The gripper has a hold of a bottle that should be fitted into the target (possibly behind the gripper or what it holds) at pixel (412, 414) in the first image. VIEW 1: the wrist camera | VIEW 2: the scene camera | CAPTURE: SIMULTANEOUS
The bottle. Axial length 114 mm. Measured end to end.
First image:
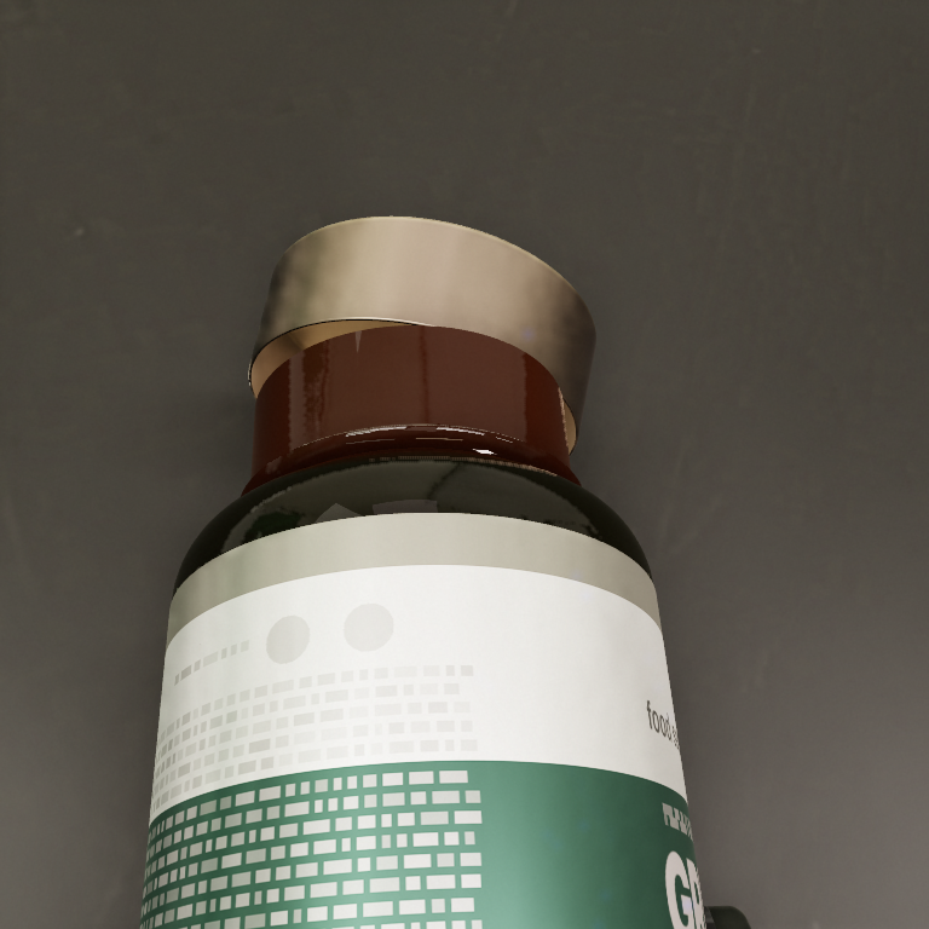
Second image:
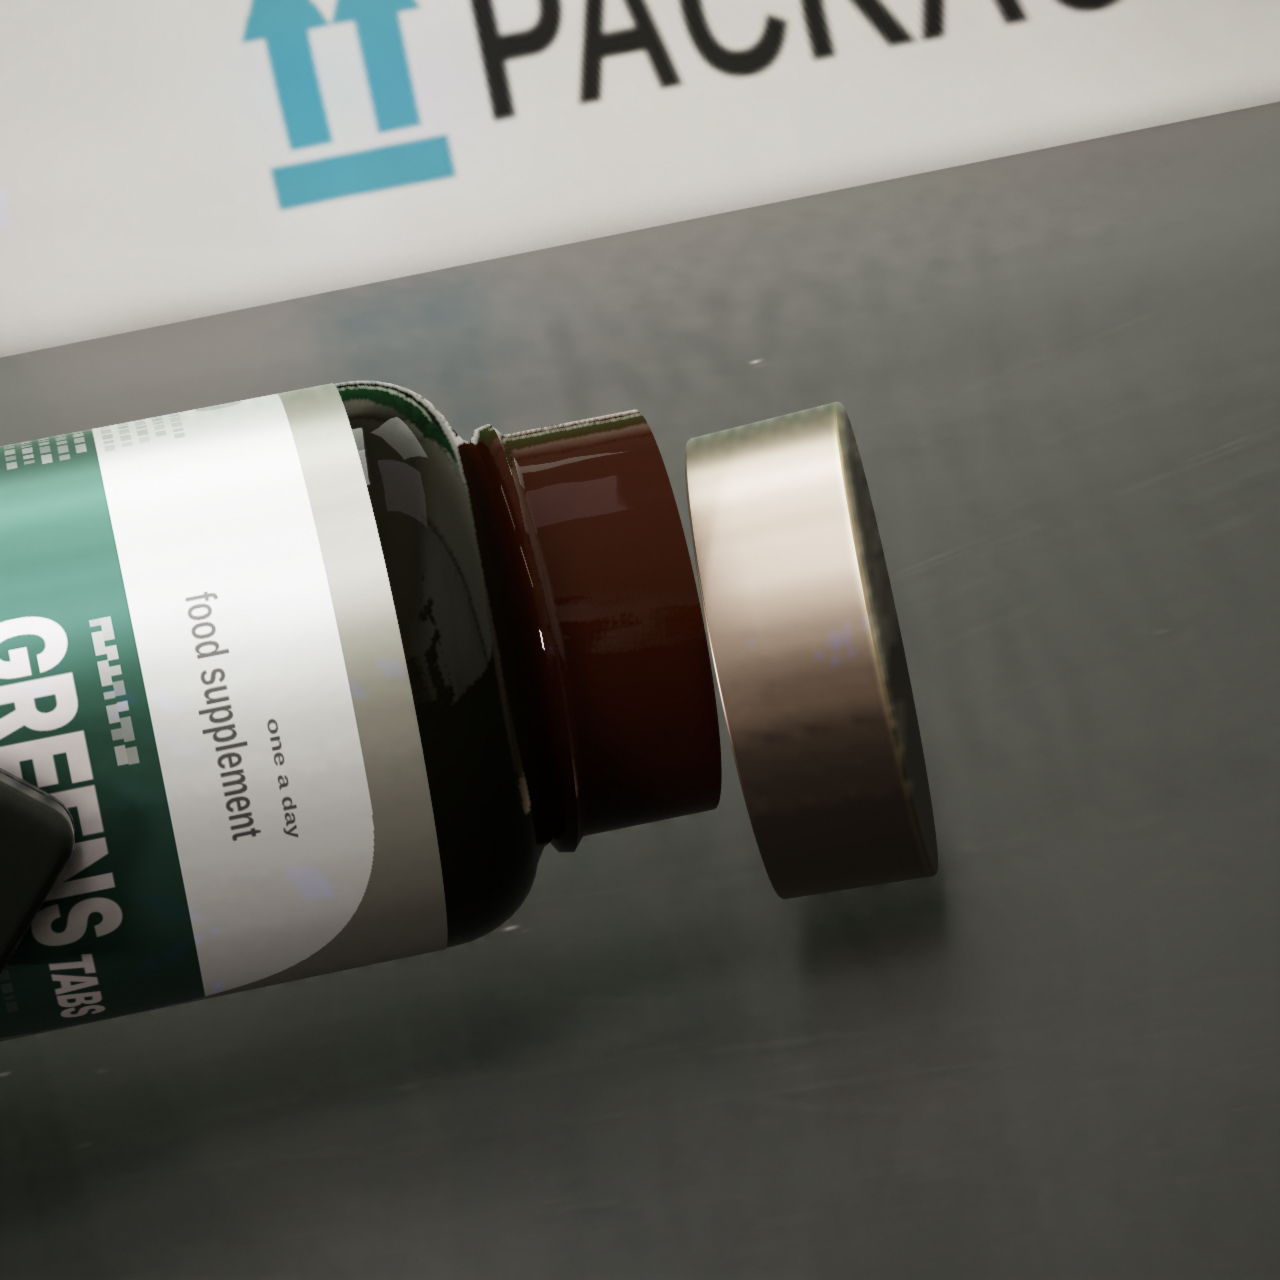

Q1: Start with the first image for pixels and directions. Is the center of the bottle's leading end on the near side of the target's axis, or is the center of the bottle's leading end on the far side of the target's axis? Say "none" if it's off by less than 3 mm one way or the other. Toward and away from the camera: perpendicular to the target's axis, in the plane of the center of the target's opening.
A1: Near side

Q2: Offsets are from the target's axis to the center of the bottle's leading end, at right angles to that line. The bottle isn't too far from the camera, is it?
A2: No, it isn't.

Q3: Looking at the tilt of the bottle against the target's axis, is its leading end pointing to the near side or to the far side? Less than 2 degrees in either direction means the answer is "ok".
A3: Far side

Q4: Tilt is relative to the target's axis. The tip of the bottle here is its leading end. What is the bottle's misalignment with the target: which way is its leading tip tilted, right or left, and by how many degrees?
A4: Left, 12 degrees

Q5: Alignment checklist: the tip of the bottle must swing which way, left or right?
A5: right
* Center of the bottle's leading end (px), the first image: [410, 419]
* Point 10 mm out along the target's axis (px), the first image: [400, 471]
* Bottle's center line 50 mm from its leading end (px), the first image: [419, 757]
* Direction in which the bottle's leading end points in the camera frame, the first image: [-0.05, -0.86, 0.50]
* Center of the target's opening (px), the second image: [737, 668]
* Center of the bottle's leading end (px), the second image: [673, 609]
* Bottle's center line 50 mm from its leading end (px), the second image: [230, 698]
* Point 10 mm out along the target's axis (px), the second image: [650, 686]
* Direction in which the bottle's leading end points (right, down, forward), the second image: [0.97, -0.19, 0.12]
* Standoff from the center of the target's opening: 5.5 mm
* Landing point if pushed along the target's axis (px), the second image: [720, 600]
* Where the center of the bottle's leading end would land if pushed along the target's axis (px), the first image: [417, 388]
